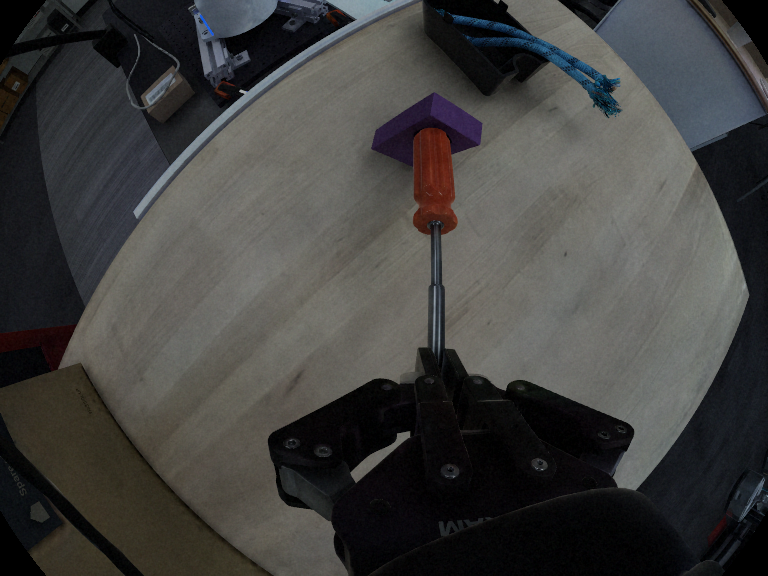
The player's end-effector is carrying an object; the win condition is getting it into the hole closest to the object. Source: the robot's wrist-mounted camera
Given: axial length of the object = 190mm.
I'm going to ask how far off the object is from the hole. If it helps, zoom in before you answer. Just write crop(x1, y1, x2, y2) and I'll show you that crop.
crop(310, 90, 520, 300)
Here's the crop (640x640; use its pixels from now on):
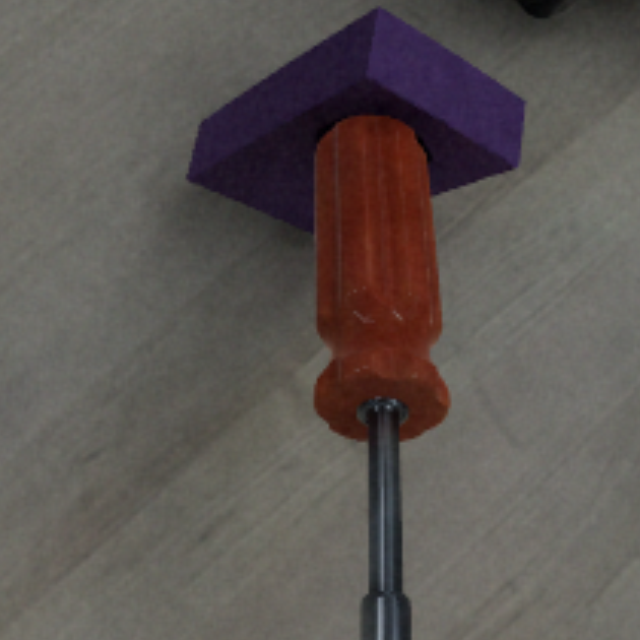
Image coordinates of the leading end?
[370, 146]
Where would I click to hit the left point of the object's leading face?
[321, 142]
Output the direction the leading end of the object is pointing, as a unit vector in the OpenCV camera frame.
[0.05, -0.94, 0.34]
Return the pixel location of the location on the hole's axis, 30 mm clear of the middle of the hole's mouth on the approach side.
[356, 242]
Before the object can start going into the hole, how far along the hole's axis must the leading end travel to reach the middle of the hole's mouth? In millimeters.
4.2 mm
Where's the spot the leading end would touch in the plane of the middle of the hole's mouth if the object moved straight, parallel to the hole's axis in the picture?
[372, 133]
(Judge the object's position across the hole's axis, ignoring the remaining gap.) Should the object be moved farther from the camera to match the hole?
Yes
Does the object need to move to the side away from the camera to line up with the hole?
Yes
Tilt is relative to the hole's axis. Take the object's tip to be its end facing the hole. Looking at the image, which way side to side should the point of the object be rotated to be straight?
Right
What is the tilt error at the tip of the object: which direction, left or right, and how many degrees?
Left, 8.9°
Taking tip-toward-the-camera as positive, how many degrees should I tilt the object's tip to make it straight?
19.3 degrees
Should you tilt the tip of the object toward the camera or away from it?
toward
